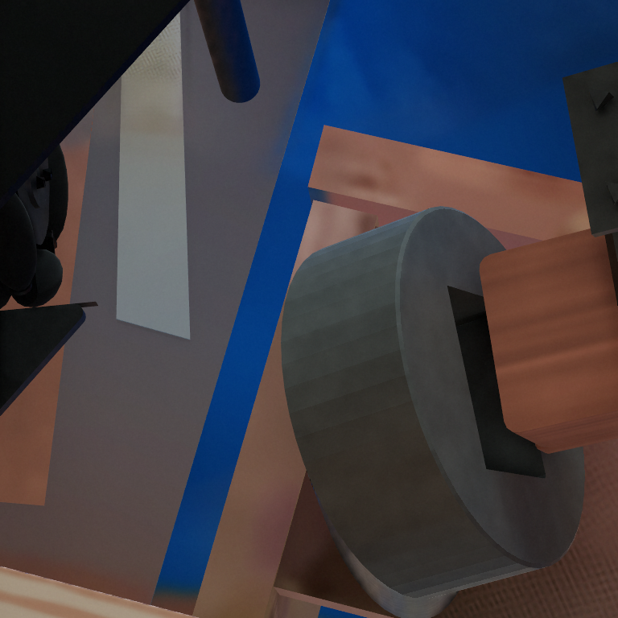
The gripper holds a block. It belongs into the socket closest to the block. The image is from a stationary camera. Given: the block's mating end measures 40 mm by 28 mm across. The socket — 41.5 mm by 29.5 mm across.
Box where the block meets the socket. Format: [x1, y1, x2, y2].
[258, 210, 618, 570]
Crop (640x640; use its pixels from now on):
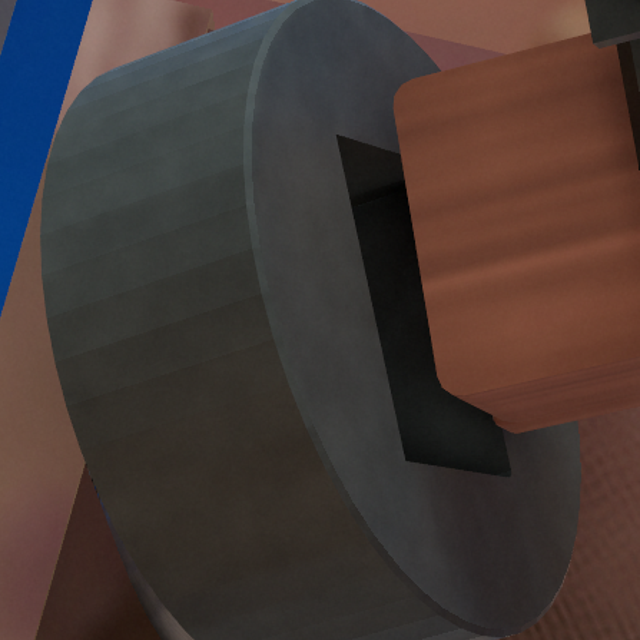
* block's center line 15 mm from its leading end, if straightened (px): (558, 228)
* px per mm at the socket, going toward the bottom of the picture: 8.0
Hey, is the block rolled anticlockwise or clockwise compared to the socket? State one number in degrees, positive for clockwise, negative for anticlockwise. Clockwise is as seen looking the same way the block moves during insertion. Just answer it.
2
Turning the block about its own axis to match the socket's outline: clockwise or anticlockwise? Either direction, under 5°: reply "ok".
ok
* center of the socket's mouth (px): (425, 308)
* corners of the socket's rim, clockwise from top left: (335, 134), (444, 167), (513, 478), (405, 461)
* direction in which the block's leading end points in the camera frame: [-0.91, 0.23, 0.35]
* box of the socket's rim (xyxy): [335, 134, 513, 478]
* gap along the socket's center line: 4.9 mm
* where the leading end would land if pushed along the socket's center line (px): (417, 274)
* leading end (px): (451, 263)
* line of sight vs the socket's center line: 66°
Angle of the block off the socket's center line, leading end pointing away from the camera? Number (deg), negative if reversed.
-8
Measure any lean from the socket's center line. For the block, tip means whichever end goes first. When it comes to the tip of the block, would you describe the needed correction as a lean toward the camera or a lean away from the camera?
Away
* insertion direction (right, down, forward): [-0.83, 0.30, 0.48]
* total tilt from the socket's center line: 9°
